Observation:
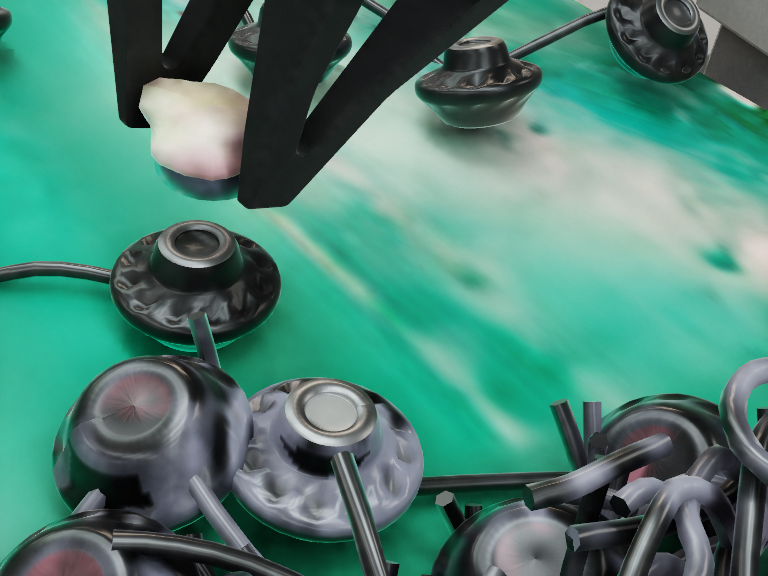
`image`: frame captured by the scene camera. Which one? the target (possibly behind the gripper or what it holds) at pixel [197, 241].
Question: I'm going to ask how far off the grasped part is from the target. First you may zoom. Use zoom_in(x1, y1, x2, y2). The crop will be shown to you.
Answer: zoom_in(100, 10, 390, 300)
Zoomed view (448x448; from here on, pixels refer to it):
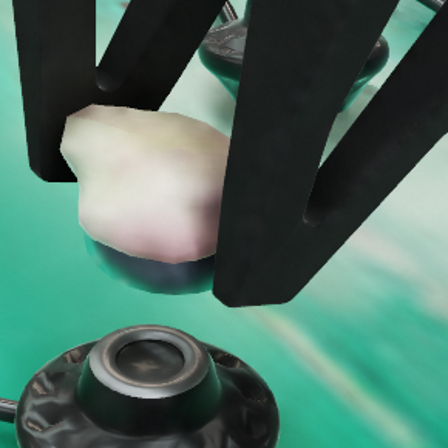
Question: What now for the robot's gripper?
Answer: Tilt the grasped part's tail end 4.8° away from the viewer, pivoting on its bottom. Move the grasped part 3 mm to the left and 3 mm toward the viewer. Then guide it straight on.
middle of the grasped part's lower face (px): [172, 238]
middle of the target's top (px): [150, 357]
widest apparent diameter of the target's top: 124 px
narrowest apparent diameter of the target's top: 76 px
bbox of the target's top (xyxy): [87, 319, 211, 396]
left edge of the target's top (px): [87, 355]
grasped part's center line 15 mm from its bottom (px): [174, 153]
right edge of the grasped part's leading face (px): [258, 241]
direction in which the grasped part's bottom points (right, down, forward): [-0.13, 0.70, 0.70]
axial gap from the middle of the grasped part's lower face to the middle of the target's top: 20 mm
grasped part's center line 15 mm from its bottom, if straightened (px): [174, 148]
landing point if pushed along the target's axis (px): [169, 346]
